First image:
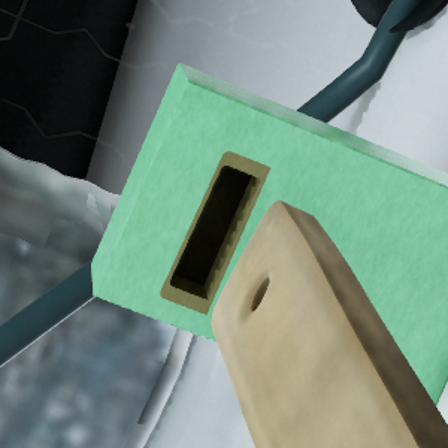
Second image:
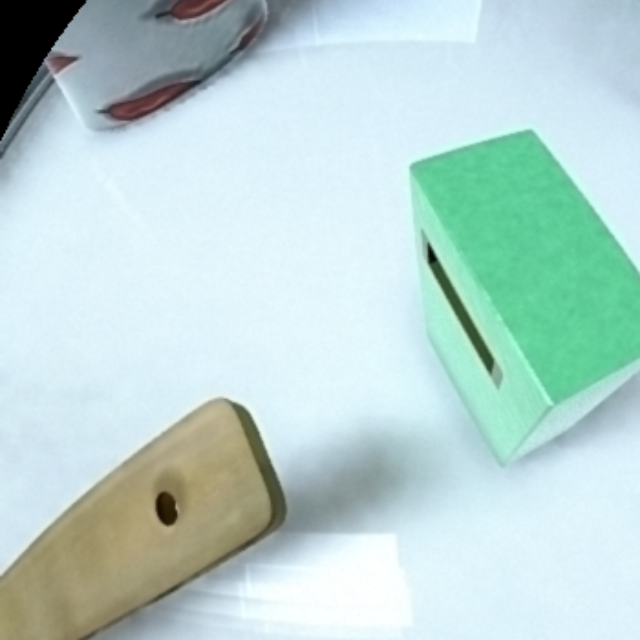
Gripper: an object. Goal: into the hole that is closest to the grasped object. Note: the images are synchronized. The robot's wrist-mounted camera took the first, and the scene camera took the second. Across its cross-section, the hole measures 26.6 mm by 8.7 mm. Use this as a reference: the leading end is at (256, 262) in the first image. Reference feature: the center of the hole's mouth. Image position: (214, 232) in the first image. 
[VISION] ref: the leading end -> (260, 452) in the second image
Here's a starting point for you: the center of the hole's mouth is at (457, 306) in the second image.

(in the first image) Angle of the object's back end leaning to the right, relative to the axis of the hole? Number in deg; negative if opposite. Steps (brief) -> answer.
Leading end at (256, 262)
50 mm back along its center line: (306, 366)
If it were straight, that would be at (300, 357)
The difference has a component of 7.0 px to the right
At about 7.01 px/mm, that's 7.0 / 7.01 = 1.0 mm
Its back end leans asin(1.0 / 50) = 1° that way, so its leading end points to the left
Final answer: 1
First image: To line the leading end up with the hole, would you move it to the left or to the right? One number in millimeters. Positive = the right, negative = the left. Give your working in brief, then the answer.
Leading end at (256, 262), hole at (214, 232)
Gap along the axis ≈ 43.3 mm
Pushed straight in, it lands at (230, 204)
Its miss has a component of 15.7 px to the right
Scale that way ≈ 5.0 px/mm
Offset = 15.7 / 5.0 = 3.1 mm
Final answer: -3.1
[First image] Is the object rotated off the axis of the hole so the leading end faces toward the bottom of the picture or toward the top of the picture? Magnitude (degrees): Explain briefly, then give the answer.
Leading end at (256, 262)
50 mm back along its center line: (306, 366)
If it were straight, that would be at (300, 357)
The difference has a component of 10.0 px toward the bottom of the picture
At about 6.87 px/mm, that's 10.0 / 6.87 = 1.5 mm
Its back end leans asin(1.5 / 50) = 2° that way, so its leading end points toward the top of the picture
Final answer: 2° up
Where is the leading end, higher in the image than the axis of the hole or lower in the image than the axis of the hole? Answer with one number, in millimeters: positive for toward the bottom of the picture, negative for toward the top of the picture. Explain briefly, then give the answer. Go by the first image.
Leading end at (256, 262), hole at (214, 232)
Gap along the axis ≈ 43.3 mm
Pushed straight in, it lands at (230, 204)
Its miss has a component of 26.7 px toward the top of the picture
Scale that way ≈ 4.92 px/mm
Offset = 26.7 / 4.92 = 5.4 mm
Final answer: -5.4
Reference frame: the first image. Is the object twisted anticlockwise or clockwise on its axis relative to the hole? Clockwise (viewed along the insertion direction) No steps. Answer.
Clockwise
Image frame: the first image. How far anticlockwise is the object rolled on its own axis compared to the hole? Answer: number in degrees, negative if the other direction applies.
-4
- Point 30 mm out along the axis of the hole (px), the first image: (230, 273)
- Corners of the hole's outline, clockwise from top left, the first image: (221, 163), (261, 179), (208, 300), (168, 285)
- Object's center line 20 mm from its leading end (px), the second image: (182, 502)
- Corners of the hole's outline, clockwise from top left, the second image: (426, 239), (494, 359), (491, 376), (428, 264)
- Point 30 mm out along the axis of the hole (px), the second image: (308, 383)
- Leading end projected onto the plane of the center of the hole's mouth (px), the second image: (473, 336)
